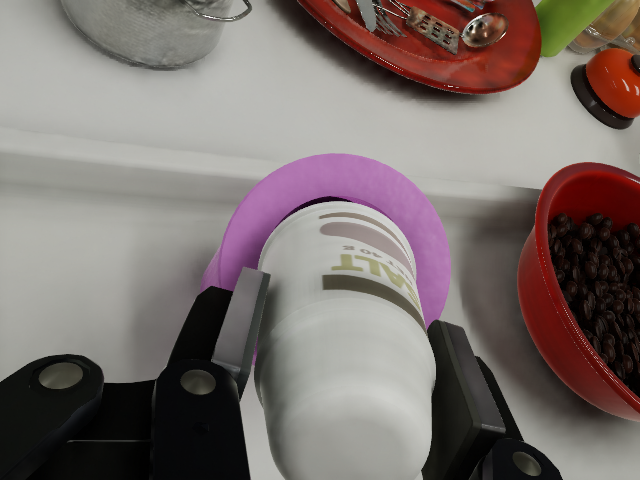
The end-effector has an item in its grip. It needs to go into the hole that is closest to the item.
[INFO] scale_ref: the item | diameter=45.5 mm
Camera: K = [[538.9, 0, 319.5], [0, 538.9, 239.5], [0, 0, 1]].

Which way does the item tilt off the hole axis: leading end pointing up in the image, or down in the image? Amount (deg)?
17.3° up
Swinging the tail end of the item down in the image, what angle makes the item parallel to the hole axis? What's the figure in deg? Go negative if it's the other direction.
-17.3
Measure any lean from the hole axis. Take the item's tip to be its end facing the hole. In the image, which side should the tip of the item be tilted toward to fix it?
Left
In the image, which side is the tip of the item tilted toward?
Right
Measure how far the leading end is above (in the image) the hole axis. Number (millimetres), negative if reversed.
0.1
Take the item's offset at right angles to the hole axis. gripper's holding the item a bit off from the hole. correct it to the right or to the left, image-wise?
to the right
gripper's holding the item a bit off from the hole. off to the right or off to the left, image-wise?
to the left
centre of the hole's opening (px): [336, 271]
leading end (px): [336, 275]
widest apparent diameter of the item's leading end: 157 px
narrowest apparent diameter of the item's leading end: 141 px
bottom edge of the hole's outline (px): [336, 346]
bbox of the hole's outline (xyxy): [261, 195, 411, 345]
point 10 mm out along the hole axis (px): [341, 276]
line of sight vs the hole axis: 10.2°
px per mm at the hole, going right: 3.2
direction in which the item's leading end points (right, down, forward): [-0.01, -0.37, 0.93]
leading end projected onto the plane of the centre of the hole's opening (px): [332, 271]
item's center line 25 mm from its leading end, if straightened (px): [348, 290]
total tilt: 17.9°
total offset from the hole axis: 1.3 mm
